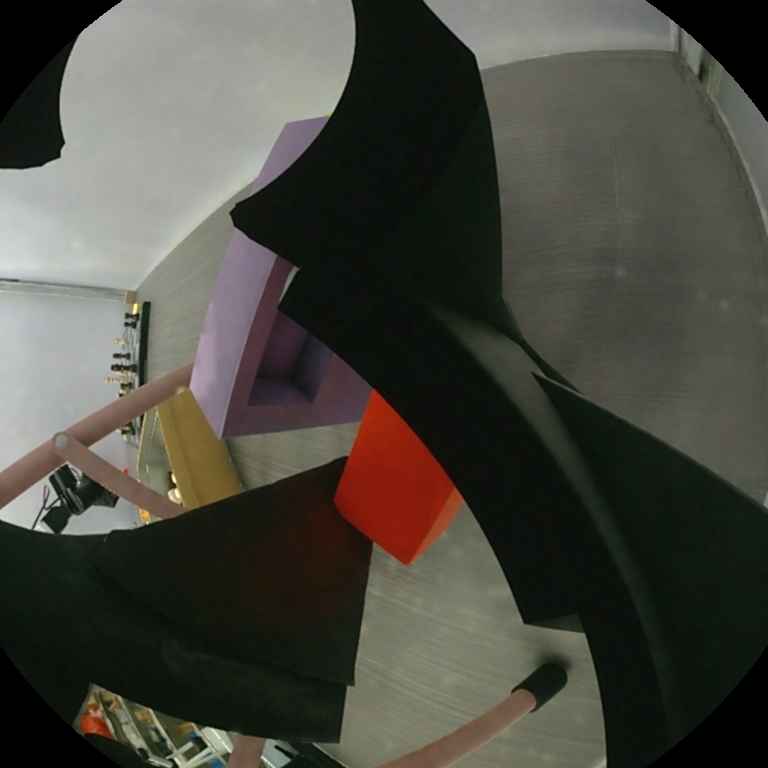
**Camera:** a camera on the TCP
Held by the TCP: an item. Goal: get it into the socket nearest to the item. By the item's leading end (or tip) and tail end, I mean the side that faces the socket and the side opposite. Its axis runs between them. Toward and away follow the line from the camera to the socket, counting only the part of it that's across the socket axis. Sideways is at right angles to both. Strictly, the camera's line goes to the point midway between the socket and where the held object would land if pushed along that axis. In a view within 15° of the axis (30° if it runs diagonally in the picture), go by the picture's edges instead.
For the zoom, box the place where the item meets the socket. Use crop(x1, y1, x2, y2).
crop(130, 150, 590, 610)
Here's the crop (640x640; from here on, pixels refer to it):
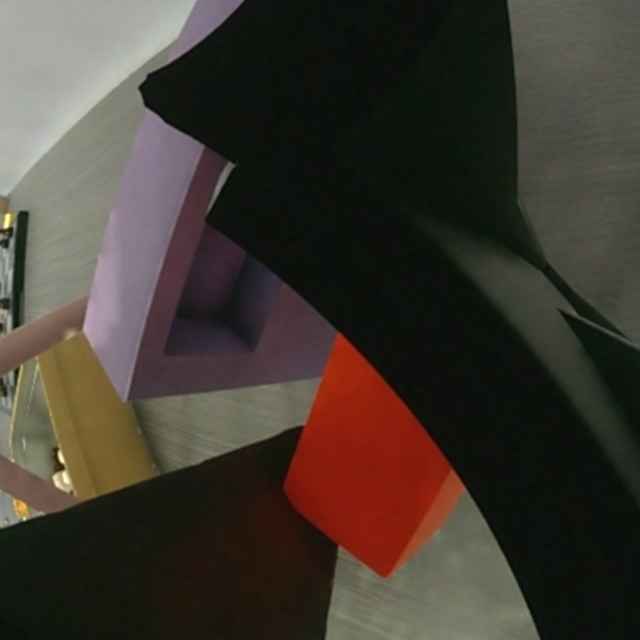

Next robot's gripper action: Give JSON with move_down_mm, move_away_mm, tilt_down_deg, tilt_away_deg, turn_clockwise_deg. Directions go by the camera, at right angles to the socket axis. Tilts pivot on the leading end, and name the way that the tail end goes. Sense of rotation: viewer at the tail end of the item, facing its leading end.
{"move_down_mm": -6.7, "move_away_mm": -12.9, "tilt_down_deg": 6, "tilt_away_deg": 0, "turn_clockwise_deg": 1}

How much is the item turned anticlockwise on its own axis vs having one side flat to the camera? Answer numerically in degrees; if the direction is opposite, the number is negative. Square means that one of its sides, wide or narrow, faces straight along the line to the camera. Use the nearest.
24

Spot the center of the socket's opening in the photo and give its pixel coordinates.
[251, 248]

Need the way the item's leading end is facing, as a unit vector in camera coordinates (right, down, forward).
[-0.76, -0.43, 0.49]

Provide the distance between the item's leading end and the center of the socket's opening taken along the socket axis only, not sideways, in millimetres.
29.9

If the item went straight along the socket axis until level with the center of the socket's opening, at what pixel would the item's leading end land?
[264, 299]

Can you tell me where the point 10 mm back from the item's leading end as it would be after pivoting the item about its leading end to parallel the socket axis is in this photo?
[396, 408]
